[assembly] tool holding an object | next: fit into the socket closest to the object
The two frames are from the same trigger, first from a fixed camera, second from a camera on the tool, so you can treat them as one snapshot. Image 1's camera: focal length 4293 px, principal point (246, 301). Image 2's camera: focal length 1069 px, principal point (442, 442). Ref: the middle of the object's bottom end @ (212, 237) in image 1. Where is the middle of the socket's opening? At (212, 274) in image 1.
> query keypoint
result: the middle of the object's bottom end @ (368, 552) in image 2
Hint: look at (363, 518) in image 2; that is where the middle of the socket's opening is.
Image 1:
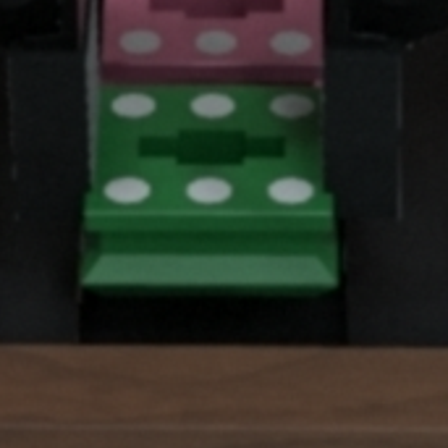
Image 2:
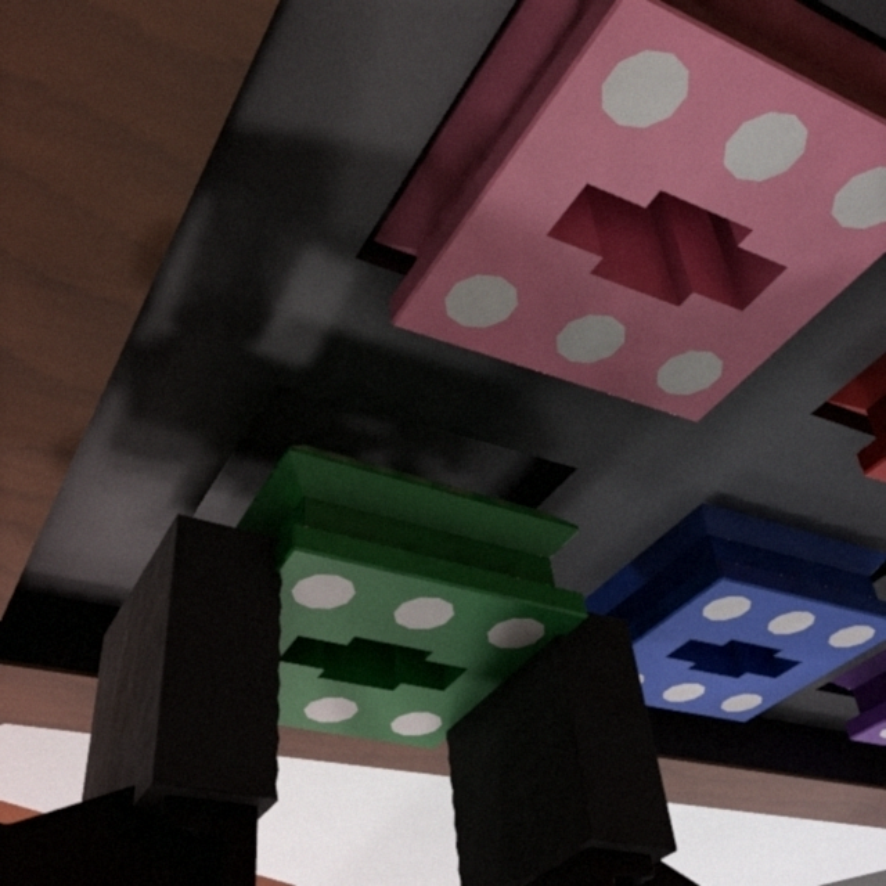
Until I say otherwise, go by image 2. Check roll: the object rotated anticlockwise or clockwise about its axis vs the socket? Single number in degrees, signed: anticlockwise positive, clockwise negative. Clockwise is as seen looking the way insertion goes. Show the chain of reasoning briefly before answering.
Across its leading end, its midline runs from (234, 520) to (487, 580)
Matched to the socket, that would run from (234, 521) to (488, 579)
So it's rolled about 1° clockwise
Answer: -1
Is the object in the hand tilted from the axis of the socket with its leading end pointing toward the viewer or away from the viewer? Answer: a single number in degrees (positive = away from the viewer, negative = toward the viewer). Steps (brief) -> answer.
If it were straight, the object would be seen about 58° from end-on
It's seen about 55° from end-on
Its back end leans 58 - 55 = 3° toward the viewer, so its leading end points away from the viewer
Answer: 3
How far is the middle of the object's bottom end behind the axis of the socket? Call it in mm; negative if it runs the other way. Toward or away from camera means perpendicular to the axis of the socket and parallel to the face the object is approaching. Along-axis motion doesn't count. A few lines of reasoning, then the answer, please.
Image 2: leading end at (368, 552), socket at (363, 518)
Image 1: leading end at (212, 237), socket at (212, 274)
Let g be the gap along the axis, d the offset away from image 2's camera, and s the offset to the right in image 2
s ≈ 0.3 mm
In image 2 it looks 3.0 mm out along the axis: 0.83 g + 0.56 d = 3.0
In image 1 it looks 3.9 mm out along the axis: 0.81 g - 0.53 d + 0.26 s = 3.9
Solving: g = 4.2 mm, d = -0.8 mm
Answer: -0.8
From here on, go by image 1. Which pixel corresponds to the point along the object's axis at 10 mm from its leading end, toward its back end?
(211, 155)
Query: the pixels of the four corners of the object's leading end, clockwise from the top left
(100, 174), (329, 175), (329, 302), (89, 301)
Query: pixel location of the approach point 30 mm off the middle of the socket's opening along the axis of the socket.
(213, 33)
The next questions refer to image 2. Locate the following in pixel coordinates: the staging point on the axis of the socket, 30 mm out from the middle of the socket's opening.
(378, 860)
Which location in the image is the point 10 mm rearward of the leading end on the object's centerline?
(374, 653)
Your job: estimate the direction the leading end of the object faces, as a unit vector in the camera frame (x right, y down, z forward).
[-0.09, -0.76, 0.64]
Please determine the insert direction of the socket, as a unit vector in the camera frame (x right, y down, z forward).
[-0.08, -0.79, 0.61]
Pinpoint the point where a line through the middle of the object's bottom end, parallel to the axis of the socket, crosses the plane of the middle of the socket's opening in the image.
(366, 512)
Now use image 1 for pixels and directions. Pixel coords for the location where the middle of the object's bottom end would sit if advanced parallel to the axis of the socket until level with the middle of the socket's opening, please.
(212, 268)
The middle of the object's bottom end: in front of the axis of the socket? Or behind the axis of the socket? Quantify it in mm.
Behind, 0.9 mm
